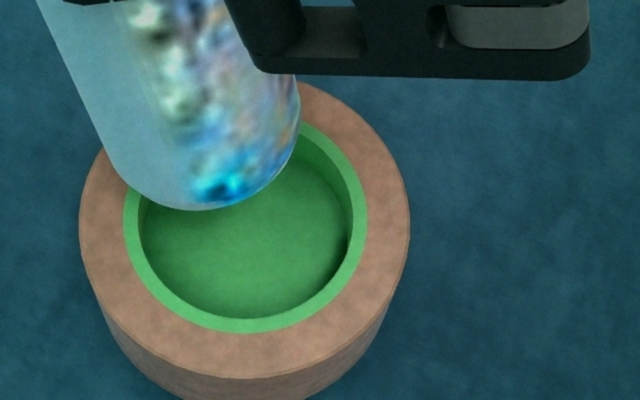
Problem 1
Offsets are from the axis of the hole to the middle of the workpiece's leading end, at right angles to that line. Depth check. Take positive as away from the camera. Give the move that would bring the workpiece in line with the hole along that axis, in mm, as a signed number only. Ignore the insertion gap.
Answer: -20.6
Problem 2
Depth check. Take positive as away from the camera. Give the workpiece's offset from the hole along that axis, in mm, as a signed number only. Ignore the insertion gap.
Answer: +20.6
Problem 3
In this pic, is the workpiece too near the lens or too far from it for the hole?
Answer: Too far
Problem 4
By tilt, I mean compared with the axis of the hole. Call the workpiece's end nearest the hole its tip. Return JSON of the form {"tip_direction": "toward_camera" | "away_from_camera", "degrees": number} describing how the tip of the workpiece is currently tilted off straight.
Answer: {"tip_direction": "toward_camera", "degrees": 13}
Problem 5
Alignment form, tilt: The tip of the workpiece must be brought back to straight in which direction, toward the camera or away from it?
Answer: The tip must be brought back 13° away from the camera.
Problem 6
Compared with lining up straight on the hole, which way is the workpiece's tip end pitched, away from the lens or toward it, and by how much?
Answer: Toward the lens, 13°
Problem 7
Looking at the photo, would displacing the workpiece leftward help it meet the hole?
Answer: No
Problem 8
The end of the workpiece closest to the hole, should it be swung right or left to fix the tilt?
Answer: It should be swung left.
